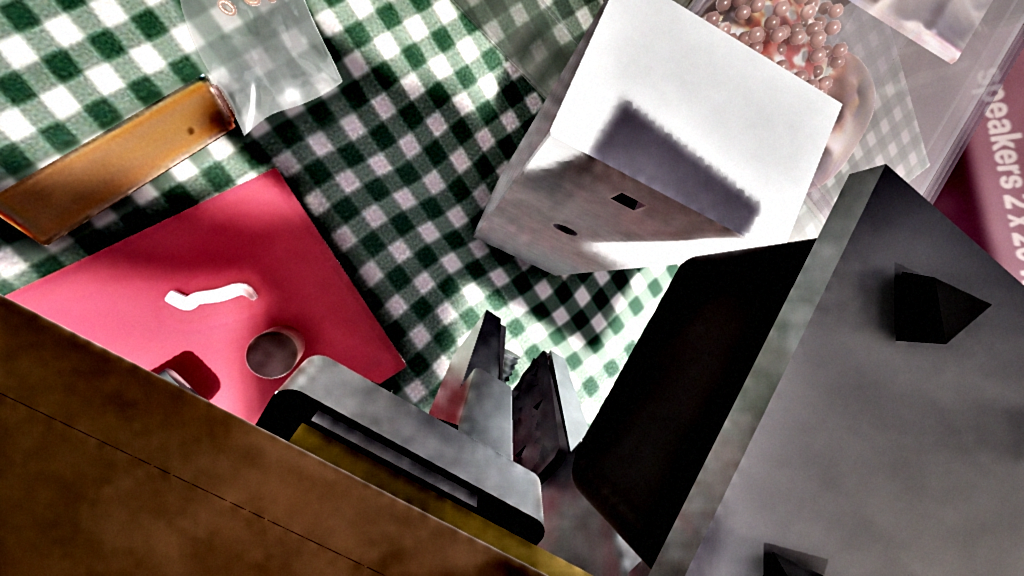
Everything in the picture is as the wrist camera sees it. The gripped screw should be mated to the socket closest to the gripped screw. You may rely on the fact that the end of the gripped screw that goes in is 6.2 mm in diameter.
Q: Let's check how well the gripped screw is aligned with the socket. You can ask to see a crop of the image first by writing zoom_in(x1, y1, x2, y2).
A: zoom_in(440, 190, 660, 410)
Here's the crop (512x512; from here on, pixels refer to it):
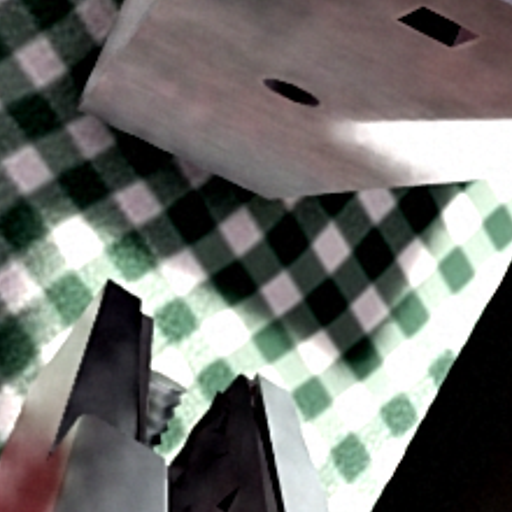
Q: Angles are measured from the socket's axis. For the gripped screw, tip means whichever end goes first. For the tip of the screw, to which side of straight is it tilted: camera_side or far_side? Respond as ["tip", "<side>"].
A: ["tip", "camera_side"]
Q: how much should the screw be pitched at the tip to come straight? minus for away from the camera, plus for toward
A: -7°
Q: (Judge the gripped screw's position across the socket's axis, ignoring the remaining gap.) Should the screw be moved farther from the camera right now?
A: No
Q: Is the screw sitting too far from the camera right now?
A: Yes
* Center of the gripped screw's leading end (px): x=162, y=378
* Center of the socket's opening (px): x=291, y=92
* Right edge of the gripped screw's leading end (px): x=188, y=391
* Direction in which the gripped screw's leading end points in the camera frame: [0.45, -0.89, -0.06]
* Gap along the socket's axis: 34.0 mm
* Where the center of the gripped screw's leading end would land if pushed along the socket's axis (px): x=287, y=96
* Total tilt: 8 deg
